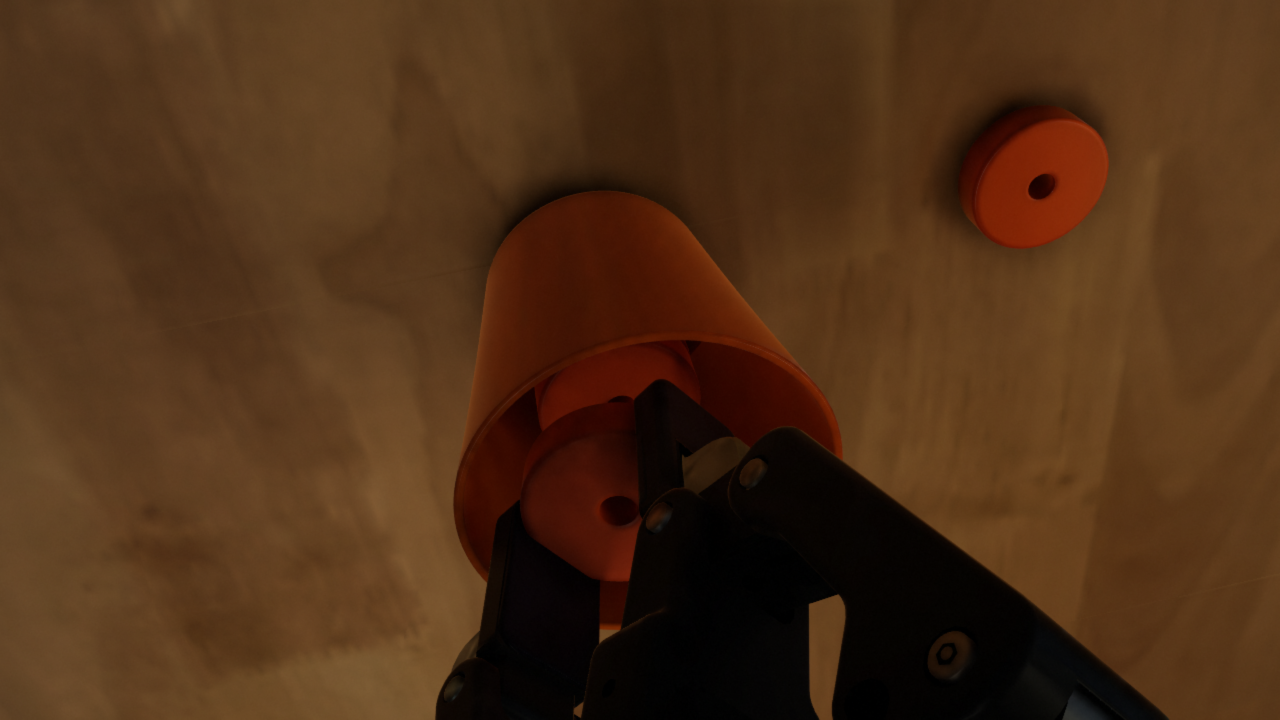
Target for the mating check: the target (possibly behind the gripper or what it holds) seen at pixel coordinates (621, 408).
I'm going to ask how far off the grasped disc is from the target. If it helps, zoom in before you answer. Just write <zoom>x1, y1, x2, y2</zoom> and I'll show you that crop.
<zoom>410, 150, 820, 560</zoom>
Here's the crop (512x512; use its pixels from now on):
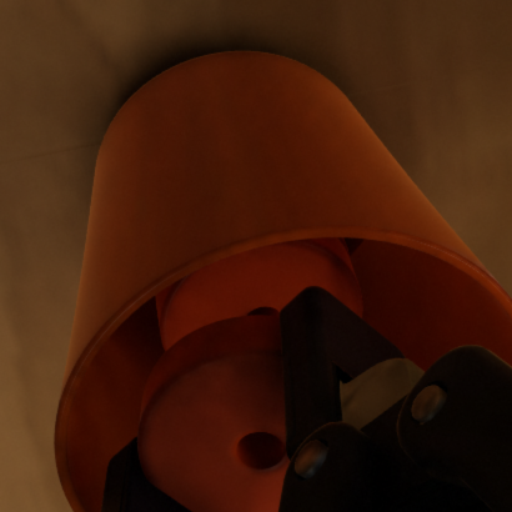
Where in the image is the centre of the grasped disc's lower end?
(260, 409)
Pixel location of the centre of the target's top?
(263, 323)
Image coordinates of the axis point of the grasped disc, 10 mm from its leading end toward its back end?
(260, 451)
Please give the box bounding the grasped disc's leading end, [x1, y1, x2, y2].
[142, 312, 378, 498]
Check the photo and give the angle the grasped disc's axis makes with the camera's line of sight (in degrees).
38°
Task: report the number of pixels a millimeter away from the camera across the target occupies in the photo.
4.4
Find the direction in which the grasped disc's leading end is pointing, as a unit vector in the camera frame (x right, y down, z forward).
[-0.01, -0.52, 0.85]
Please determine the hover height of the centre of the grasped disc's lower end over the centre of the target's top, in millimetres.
29.6 mm
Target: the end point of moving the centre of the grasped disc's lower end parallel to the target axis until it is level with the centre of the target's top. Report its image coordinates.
(234, 297)
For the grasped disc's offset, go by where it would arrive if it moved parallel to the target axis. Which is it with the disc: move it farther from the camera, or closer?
Move it farther from the camera, 7.2 mm.
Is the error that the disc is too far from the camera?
No
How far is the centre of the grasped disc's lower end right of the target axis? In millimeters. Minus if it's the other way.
-3.9
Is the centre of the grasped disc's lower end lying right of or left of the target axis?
Left
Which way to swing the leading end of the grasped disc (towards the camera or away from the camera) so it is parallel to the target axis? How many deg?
Towards, 5°
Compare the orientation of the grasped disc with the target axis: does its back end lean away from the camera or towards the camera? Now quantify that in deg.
Towards, 5°
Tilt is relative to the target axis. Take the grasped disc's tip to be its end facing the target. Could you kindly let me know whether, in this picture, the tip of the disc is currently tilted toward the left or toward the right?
The tip is tilted toward the right.
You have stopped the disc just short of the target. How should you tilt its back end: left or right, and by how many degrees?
Right, 8°
